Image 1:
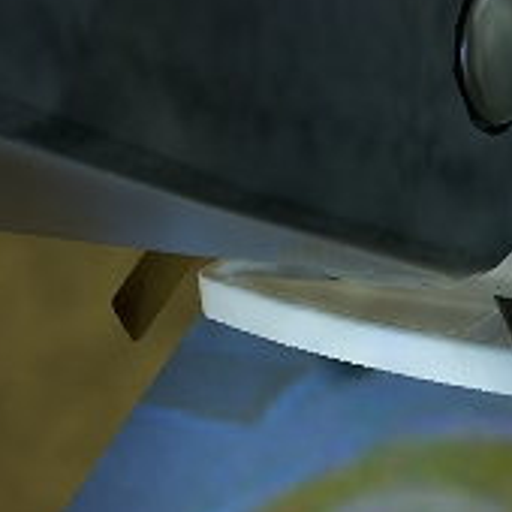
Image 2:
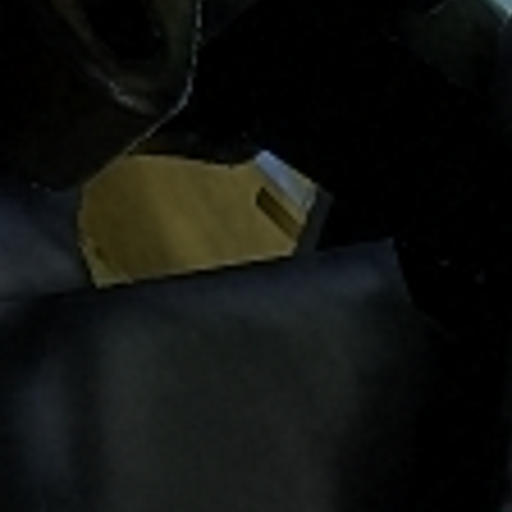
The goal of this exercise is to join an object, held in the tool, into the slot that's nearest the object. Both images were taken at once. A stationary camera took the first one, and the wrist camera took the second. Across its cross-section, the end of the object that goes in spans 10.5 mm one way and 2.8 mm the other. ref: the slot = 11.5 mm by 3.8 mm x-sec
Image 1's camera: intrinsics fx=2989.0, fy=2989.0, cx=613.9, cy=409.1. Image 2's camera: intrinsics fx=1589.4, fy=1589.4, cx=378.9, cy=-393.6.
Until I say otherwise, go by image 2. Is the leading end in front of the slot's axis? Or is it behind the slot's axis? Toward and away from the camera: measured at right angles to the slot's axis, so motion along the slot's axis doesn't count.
behind
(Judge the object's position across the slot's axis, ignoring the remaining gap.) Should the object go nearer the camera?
Yes
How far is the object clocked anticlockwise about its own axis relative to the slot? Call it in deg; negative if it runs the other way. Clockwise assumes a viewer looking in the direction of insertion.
-25
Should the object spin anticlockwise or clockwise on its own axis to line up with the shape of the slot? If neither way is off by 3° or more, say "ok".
anticlockwise
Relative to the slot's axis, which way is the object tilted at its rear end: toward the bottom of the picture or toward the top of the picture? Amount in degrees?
0°
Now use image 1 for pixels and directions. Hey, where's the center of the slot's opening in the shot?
(170, 255)
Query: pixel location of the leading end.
(207, 285)
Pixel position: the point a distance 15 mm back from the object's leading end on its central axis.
(411, 314)
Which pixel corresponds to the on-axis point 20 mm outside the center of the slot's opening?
(444, 291)
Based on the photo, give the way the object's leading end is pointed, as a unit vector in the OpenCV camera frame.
[-0.85, -0.13, 0.51]
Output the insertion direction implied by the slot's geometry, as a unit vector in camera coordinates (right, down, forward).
[-0.86, -0.13, 0.50]
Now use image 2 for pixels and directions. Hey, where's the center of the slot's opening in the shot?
(291, 227)
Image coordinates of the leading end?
(309, 211)
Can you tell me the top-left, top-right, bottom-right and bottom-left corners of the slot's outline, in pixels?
(261, 184), (326, 251), (321, 271), (254, 203)
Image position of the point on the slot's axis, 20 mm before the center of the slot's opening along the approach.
(412, 133)
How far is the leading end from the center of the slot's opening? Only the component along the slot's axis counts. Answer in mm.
2.2 mm
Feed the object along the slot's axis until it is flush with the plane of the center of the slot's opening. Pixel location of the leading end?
(296, 221)
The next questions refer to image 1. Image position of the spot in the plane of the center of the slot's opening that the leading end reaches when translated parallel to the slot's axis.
(178, 281)
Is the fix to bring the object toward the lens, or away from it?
Toward the lens, 1.1 mm.
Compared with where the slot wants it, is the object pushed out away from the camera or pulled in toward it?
Pushed out
